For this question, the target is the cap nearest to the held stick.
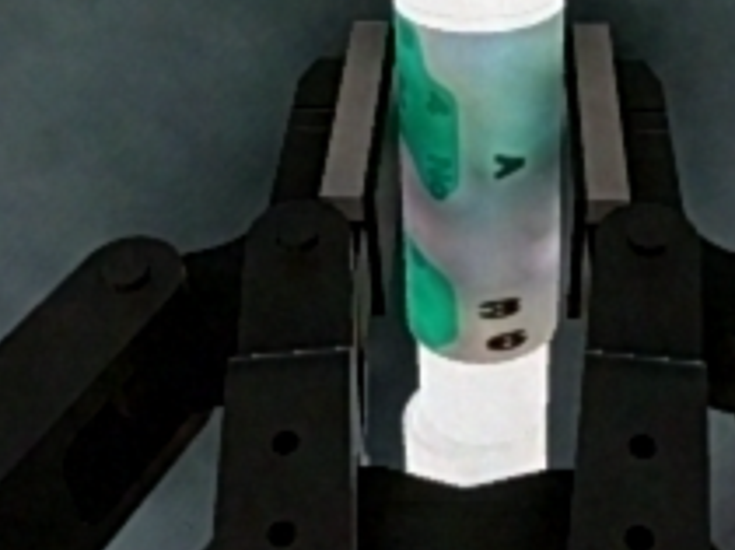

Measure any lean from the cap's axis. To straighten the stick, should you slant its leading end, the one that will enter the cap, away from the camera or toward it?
toward
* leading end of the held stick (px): (483, 399)
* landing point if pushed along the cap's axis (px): (485, 432)
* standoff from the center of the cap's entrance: 0.65 cm
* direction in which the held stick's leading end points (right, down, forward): [0.01, 0.90, 0.43]
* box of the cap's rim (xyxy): [412, 376, 535, 455]
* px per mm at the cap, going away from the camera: 3.9
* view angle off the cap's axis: 52 degrees
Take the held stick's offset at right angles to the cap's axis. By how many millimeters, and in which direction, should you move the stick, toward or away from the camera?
4.8 mm away from the camera
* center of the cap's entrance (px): (474, 413)
